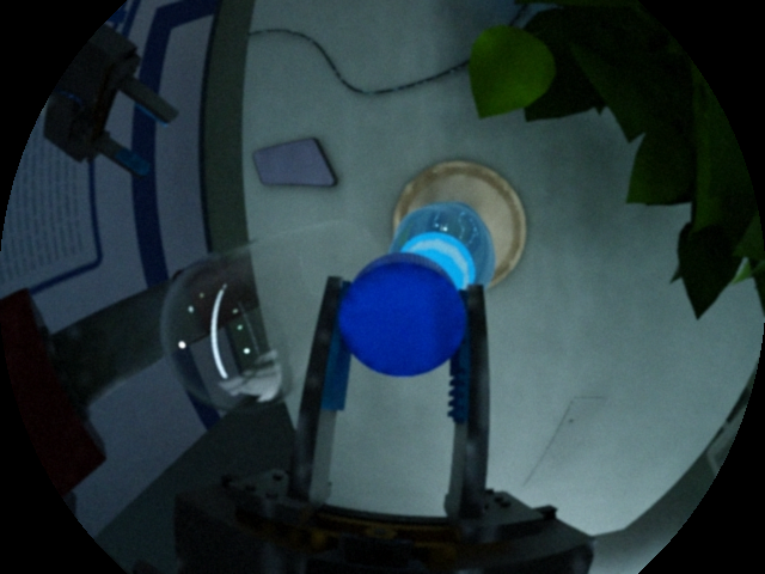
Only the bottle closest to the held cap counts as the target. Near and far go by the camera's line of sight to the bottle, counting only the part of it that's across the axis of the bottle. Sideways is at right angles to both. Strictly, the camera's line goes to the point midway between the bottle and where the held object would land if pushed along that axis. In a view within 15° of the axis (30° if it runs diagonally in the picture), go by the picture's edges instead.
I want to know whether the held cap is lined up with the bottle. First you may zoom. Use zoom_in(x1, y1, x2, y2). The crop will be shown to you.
zoom_in(350, 200, 540, 390)
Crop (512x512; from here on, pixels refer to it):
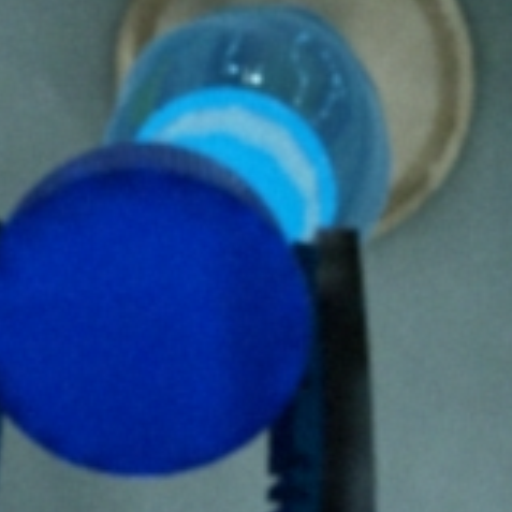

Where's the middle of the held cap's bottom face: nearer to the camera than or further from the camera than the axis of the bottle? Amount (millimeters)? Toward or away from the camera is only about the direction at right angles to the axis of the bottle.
further, 3.9 mm

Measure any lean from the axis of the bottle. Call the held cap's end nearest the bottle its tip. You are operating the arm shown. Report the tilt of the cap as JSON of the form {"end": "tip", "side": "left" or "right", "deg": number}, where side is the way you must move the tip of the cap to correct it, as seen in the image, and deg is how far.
{"end": "tip", "side": "right", "deg": 11}

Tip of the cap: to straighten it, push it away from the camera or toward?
Toward

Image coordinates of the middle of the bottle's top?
[210, 228]

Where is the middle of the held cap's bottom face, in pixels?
[144, 280]

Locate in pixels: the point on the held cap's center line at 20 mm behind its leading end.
[139, 343]

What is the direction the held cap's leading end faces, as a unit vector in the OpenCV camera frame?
[0.10, -0.31, 0.94]

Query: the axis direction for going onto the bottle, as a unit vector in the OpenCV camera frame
[0.32, -0.32, 0.89]

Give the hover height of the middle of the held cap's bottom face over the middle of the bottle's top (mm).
20.8 mm

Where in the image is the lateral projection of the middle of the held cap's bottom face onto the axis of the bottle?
[186, 275]

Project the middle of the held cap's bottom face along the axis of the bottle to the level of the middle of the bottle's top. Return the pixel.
[174, 233]

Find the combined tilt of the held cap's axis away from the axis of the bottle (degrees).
13°
